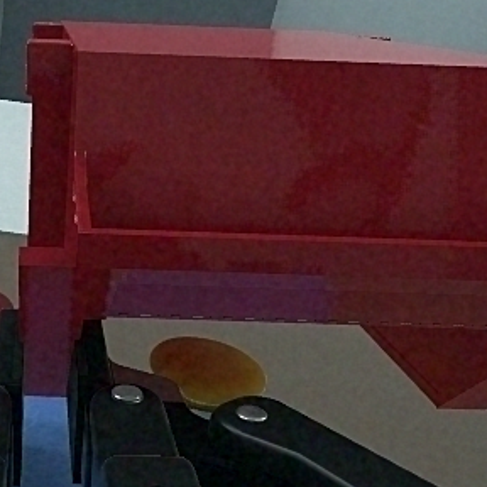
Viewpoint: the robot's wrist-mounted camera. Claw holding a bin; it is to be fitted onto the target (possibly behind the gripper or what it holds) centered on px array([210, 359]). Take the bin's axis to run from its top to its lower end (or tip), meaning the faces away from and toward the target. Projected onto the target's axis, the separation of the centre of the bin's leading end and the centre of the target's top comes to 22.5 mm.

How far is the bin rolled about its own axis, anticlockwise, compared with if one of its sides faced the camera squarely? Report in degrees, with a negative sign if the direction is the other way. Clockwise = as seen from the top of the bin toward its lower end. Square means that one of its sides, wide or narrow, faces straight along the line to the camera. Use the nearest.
14
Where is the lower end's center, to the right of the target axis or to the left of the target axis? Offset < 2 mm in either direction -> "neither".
Left
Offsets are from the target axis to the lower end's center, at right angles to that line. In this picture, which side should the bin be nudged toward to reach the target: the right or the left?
It should be nudged toward the right.
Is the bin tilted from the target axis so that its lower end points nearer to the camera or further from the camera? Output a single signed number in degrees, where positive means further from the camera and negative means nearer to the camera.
0
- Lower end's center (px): (197, 292)
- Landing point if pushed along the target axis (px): (181, 352)
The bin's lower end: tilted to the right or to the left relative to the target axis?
Right
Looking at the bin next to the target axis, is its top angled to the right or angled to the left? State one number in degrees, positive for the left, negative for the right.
6
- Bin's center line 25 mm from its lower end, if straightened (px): (216, 218)
